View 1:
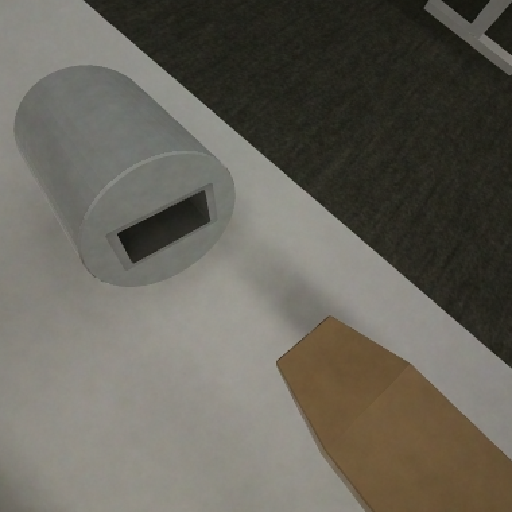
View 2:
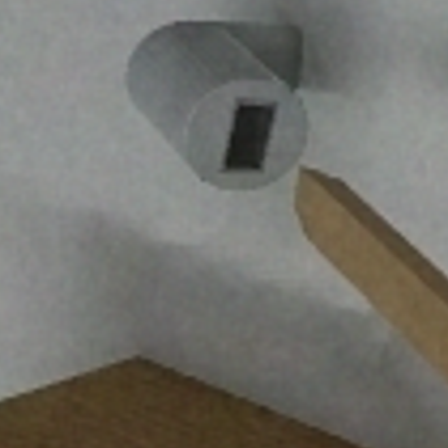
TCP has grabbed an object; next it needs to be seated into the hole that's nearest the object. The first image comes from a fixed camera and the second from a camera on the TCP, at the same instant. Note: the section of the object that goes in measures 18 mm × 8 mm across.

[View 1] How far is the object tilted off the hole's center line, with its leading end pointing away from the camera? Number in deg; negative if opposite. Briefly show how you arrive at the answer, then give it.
If it were straight, the object would be seen about 78° from end-on
It's seen about 78° from end-on
Its rear end leans 78 - 78 = 0°
Answer: 0
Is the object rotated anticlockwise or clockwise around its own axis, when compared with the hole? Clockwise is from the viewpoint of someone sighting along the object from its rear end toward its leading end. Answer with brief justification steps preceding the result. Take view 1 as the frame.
Across its leading end, its midline runs from (273, 364) to (330, 315)
Matched to the hole, that would run from (273, 363) to (330, 317)
So it's rolled about 5° anticlockwise
Answer: anticlockwise
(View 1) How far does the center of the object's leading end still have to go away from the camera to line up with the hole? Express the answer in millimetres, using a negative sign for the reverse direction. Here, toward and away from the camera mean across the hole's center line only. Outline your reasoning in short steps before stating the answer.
View 1: leading end at (303, 339), hole at (168, 226)
View 2: leading end at (299, 186), hole at (249, 137)
Let g be the gap along the axis, d the offset away from view 1's camera, and s the offset to the right in view 1
s ≈ 5.8 mm
In view 1 it looks 28.4 mm out along the axis: 0.76 g + 0.64 d - 0.03 s = 28.4
In view 2 it looks 0.3 mm across the axis (right is positive): 0.83 d + 0.56 s = 0.3
Solving: g = 40.6 mm, d = -3.6 mm
Answer: +3.6
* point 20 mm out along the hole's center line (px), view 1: (216, 286)
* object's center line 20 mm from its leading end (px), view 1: (397, 444)
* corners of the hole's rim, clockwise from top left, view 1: (116, 233), (204, 189), (210, 221), (132, 264)
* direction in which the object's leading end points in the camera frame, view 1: [-0.63, -0.63, 0.45]
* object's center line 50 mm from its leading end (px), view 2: (394, 277)
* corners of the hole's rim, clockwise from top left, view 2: (238, 103), (274, 106), (260, 168), (224, 167)
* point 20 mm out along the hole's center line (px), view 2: (279, 167)
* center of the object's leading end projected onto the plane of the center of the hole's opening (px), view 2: (235, 122)
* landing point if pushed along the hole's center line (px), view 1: (182, 202)
